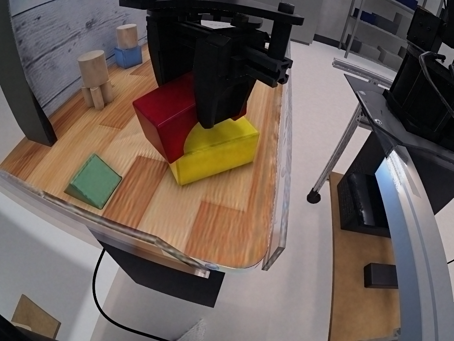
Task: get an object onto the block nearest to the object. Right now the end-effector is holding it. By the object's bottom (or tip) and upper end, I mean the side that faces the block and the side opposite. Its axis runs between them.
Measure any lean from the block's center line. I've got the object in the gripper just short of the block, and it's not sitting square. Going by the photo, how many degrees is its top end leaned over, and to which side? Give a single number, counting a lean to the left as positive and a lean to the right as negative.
7°
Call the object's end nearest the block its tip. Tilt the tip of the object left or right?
Left
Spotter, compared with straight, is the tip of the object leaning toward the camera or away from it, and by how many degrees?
Away from the camera, 6°
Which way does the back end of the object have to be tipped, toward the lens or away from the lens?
Away from the lens
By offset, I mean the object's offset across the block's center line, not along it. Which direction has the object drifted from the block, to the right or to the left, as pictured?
It has drifted to the left.
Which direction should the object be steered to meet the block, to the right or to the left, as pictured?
It should be steered to the right.
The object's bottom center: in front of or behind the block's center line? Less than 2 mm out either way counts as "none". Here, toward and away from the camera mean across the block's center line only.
In front
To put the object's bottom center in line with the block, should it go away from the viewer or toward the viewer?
Away
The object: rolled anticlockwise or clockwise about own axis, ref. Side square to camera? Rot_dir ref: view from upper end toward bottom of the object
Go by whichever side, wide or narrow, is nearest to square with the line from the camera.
Anticlockwise
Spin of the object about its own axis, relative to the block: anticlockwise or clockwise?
Anticlockwise
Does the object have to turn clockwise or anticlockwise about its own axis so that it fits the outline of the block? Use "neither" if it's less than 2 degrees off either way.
Clockwise
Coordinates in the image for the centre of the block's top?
(211, 130)
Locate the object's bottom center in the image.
(196, 125)
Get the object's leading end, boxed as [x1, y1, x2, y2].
[145, 95, 247, 165]
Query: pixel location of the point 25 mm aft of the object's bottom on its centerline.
(191, 93)
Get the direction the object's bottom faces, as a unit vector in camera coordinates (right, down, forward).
[0.02, 0.57, 0.82]
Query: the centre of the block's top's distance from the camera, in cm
15.2 cm
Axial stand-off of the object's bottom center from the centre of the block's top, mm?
7 mm
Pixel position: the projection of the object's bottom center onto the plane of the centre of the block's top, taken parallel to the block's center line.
(196, 133)
